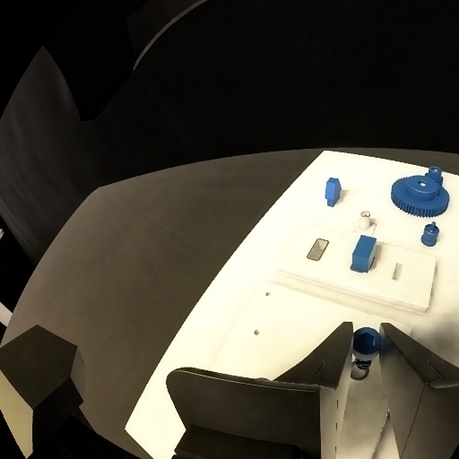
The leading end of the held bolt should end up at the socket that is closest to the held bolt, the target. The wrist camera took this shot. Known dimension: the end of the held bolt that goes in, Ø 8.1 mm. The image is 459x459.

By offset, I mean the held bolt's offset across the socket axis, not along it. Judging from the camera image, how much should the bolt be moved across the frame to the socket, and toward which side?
2.0 mm toward the left
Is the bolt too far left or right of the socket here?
right
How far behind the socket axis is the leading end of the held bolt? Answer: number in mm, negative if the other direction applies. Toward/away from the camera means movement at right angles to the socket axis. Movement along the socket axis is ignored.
-1.6
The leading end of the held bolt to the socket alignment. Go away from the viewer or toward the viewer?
away
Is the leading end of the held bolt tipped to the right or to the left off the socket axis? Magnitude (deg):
0.0°
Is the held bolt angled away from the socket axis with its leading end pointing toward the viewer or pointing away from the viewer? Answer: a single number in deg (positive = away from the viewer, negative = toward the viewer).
-1.0
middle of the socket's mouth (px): [358, 370]
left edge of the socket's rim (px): [350, 369]
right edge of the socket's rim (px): [366, 371]
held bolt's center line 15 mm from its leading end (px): [364, 351]
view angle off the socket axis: 15.8°
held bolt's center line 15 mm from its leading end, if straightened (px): [364, 352]
